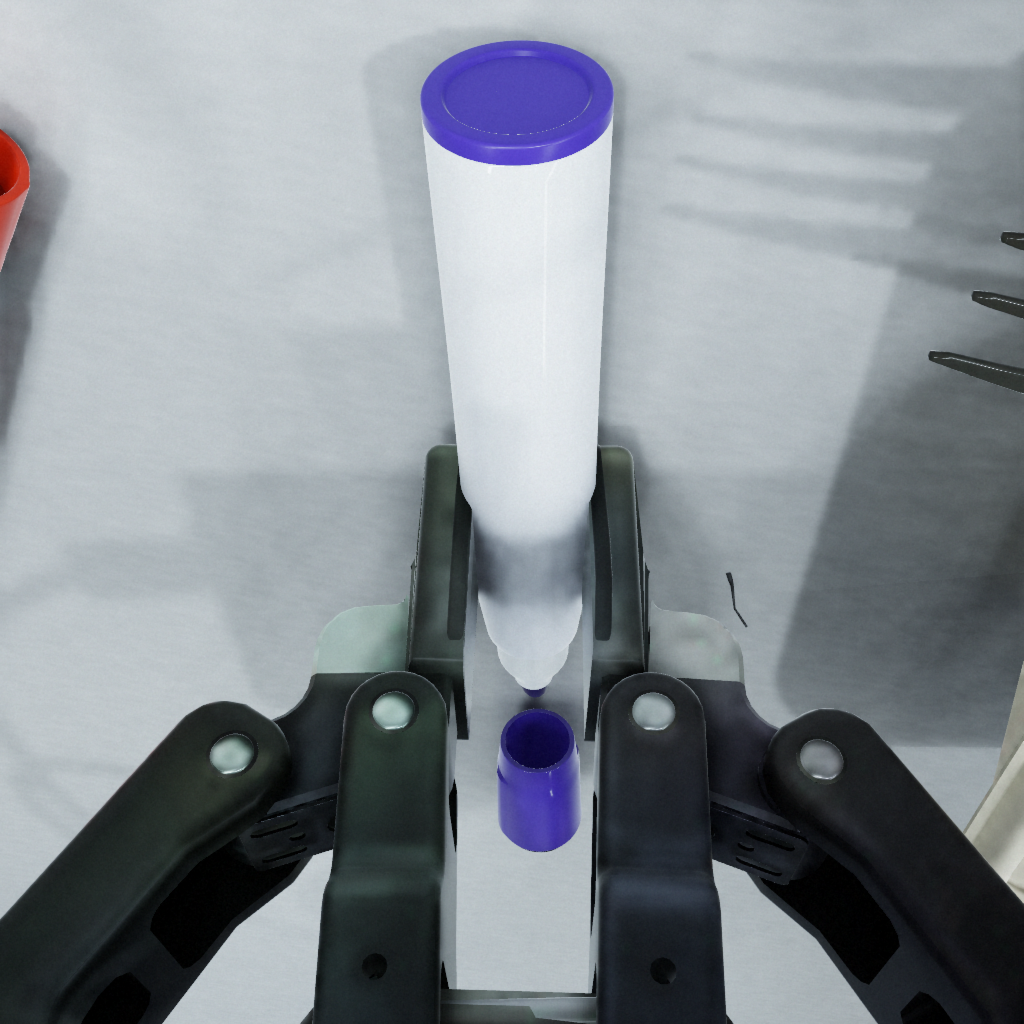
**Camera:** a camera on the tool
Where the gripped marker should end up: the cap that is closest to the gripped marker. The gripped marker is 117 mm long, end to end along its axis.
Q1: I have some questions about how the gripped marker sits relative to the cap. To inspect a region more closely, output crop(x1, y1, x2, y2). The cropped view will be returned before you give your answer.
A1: crop(360, 580, 640, 860)
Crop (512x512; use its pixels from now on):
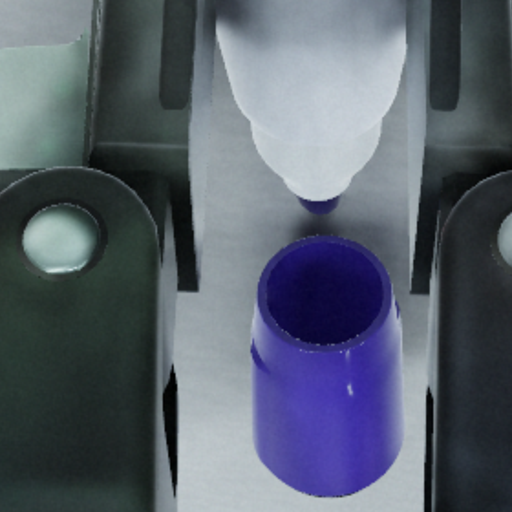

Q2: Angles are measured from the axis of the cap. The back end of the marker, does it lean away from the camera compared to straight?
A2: No

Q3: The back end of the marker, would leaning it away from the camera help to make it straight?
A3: Yes

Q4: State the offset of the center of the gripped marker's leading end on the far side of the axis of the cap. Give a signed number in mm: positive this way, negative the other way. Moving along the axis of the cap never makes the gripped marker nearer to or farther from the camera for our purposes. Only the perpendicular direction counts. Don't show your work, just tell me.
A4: -3.2

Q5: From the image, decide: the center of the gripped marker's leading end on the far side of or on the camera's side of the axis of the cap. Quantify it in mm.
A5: camera's side, 3.2 mm

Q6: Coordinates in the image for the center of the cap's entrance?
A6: (324, 292)

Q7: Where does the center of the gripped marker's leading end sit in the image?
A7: (322, 203)

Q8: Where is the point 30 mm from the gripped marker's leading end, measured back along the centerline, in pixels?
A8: (318, 31)

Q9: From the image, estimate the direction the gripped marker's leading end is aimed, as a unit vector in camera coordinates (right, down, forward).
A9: [0.03, 0.62, 0.79]

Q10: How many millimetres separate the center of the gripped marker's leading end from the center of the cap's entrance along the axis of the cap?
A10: 21.9 mm

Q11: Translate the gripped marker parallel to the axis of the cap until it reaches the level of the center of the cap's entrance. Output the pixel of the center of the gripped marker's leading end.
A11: (326, 318)

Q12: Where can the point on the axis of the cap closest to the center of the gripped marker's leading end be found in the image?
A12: (320, 175)

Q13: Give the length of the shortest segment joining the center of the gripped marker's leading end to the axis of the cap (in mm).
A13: 3.2 mm
